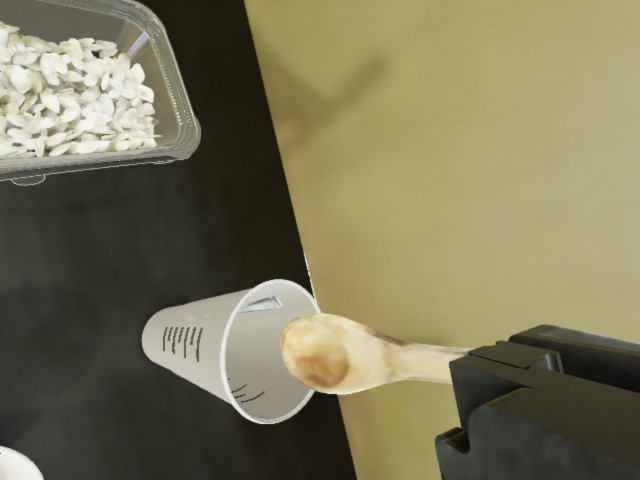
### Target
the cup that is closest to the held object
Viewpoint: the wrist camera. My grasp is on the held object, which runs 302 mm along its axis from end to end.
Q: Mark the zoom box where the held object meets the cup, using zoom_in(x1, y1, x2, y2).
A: zoom_in(120, 100, 500, 480)
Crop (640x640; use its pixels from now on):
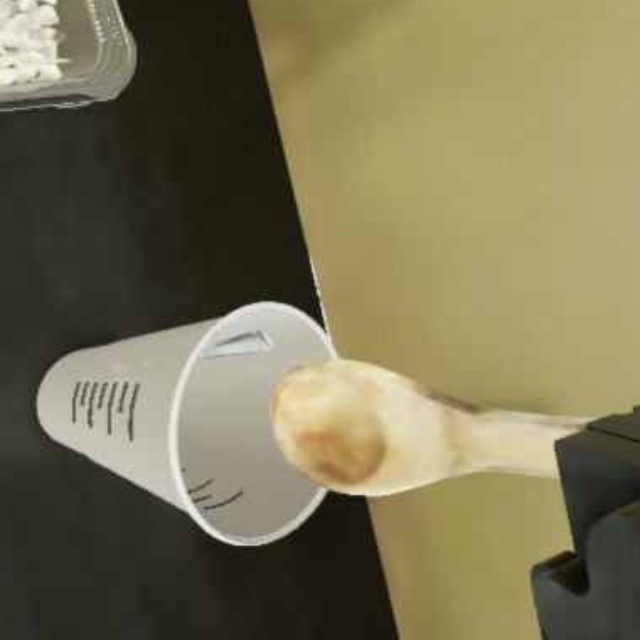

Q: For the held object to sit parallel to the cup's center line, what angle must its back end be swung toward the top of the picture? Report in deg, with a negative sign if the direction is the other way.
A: 0

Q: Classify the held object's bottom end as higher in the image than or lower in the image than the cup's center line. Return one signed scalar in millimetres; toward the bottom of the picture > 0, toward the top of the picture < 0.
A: 1.2

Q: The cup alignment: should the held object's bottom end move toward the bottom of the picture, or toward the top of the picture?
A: up

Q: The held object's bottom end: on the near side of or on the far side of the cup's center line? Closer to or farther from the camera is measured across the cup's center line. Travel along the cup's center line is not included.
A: near side

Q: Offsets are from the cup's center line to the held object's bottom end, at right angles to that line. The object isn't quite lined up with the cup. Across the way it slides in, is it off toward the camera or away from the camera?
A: toward

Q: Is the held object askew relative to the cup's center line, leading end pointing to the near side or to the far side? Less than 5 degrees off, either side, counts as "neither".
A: far side

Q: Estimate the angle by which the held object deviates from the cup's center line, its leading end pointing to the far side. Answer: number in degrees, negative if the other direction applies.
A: 9
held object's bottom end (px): (277, 421)
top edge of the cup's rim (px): (288, 309)
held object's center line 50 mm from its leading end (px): (359, 432)
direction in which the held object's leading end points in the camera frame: [-0.63, 0.17, 0.76]
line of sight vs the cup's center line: 42 degrees
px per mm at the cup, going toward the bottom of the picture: 2.5
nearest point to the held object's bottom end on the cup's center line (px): (291, 420)
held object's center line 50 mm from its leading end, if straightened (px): (374, 434)
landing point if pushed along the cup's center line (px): (258, 419)
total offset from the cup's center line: 7.7 mm
